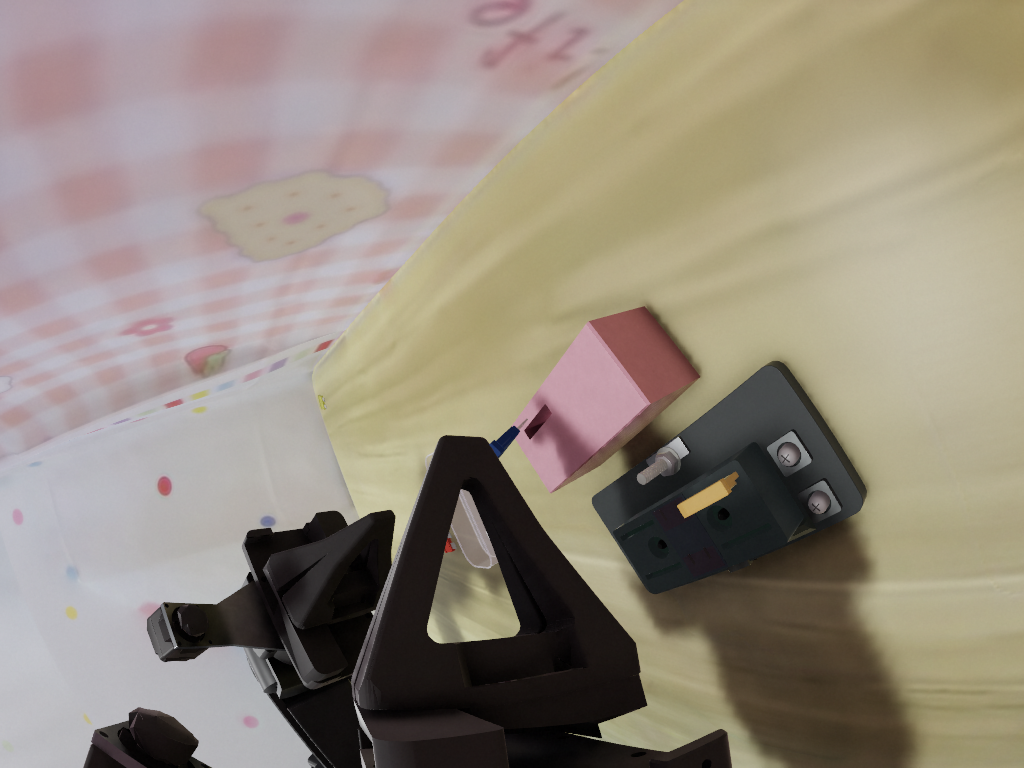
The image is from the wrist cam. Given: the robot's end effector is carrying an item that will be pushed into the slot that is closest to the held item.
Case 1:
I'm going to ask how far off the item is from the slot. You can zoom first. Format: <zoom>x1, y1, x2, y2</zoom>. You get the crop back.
<zoom>480, 380, 580, 480</zoom>
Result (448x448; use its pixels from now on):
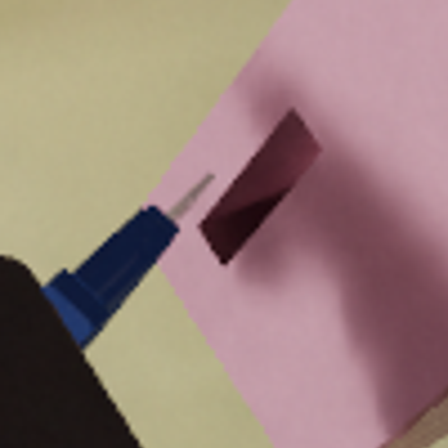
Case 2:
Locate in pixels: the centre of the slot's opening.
(257, 190)
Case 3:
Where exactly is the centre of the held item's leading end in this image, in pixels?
(177, 219)
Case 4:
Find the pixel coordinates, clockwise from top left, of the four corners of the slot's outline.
(292, 105), (323, 150), (224, 268), (197, 226)
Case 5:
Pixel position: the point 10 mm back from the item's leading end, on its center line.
(96, 296)
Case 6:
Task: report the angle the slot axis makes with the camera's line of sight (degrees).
54
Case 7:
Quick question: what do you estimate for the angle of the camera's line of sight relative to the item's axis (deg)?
54
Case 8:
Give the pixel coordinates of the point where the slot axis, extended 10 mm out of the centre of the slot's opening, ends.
(156, 233)
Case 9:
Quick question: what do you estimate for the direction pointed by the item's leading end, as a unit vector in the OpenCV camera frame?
[0.59, -0.50, 0.63]
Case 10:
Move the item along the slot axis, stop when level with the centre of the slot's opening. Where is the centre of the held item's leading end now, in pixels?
(258, 184)
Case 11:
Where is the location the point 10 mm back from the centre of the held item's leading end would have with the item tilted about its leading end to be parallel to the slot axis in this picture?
(71, 264)
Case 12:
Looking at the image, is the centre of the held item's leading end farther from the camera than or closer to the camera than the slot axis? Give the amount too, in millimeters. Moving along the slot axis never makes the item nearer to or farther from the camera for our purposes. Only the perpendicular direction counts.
0 mm
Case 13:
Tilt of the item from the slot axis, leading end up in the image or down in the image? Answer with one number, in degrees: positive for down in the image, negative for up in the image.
-17
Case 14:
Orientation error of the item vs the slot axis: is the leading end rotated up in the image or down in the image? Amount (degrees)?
17° up
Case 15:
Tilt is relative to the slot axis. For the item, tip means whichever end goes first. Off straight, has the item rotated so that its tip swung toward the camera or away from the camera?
Away from the camera
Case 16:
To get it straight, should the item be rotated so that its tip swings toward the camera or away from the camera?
Toward the camera
